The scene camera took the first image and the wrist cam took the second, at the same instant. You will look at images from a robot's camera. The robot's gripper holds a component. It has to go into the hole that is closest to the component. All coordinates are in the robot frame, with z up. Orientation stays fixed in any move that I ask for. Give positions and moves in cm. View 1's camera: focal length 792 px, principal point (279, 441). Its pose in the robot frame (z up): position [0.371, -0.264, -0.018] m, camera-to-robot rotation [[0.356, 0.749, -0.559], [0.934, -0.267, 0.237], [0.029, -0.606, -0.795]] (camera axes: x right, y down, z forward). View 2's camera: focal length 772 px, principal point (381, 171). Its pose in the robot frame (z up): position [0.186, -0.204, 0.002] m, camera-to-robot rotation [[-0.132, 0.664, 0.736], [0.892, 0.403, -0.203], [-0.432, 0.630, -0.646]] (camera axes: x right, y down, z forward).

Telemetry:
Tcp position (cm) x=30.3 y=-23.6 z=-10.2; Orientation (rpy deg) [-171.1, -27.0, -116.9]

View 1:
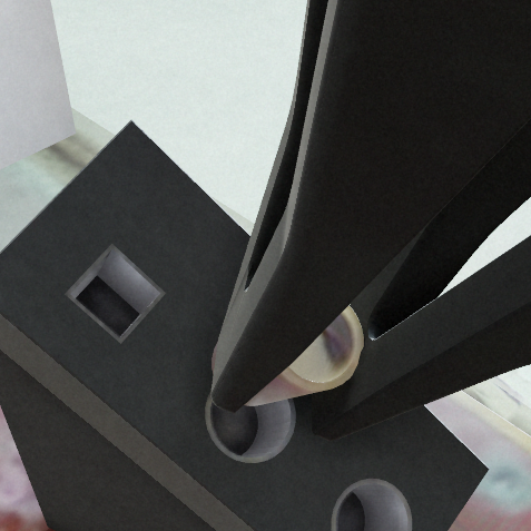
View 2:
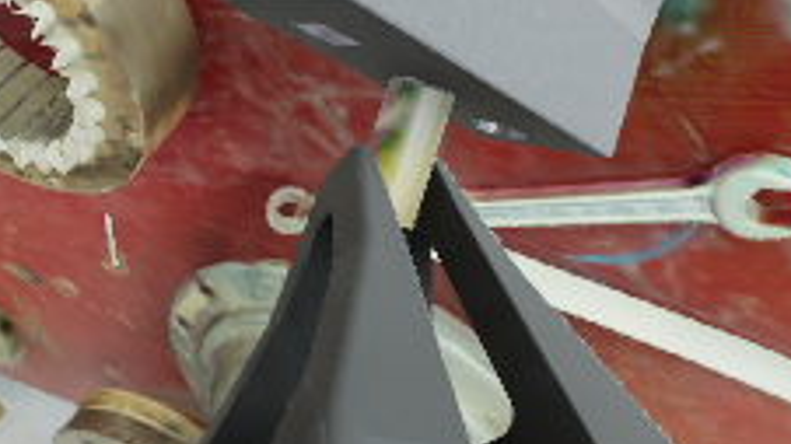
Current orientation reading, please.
[-171.1, -27.0, -116.9]
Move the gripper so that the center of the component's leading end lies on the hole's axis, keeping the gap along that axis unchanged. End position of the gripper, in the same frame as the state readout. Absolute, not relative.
x=30.9 y=-23.7 z=-10.7
